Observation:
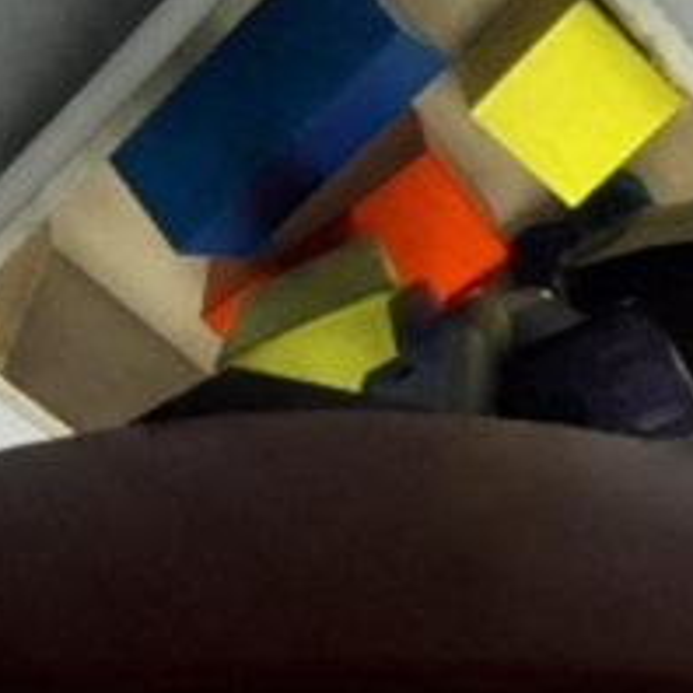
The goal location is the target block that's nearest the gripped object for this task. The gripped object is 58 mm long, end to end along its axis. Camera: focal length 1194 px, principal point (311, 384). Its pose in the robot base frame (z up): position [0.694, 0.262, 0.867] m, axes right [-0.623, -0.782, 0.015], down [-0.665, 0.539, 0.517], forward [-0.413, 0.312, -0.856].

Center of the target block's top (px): (352, 287)
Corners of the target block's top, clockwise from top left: (197, 318), (427, 147), (511, 255), (286, 410)
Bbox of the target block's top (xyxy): [197, 147, 511, 410]
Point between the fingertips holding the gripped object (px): (341, 396)
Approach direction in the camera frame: [-0.01, -0.52, 0.86]
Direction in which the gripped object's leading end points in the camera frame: [0.01, -0.24, 0.97]
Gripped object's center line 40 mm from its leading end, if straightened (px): (347, 447)
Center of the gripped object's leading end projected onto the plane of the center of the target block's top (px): (335, 287)
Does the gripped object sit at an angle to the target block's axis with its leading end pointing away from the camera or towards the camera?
Away
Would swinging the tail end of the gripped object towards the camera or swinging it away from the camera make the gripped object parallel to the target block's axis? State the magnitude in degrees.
Away, 17°
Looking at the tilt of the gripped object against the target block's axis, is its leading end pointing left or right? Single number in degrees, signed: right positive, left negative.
0
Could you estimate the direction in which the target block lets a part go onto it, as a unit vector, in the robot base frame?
[0.00, 0.00, -1.00]
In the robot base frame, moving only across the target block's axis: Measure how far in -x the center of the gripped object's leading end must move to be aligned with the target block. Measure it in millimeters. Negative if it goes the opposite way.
2.0
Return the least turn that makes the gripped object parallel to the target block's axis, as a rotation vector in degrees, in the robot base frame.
[-9, -14, 0]
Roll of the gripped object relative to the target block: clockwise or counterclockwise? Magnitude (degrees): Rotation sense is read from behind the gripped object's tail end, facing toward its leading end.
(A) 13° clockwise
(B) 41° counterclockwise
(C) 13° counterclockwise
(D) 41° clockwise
A
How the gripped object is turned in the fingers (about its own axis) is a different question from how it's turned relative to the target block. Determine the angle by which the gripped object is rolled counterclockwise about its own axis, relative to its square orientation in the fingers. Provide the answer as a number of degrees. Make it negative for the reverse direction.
-5
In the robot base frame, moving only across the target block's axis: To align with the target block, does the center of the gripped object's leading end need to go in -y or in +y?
-y
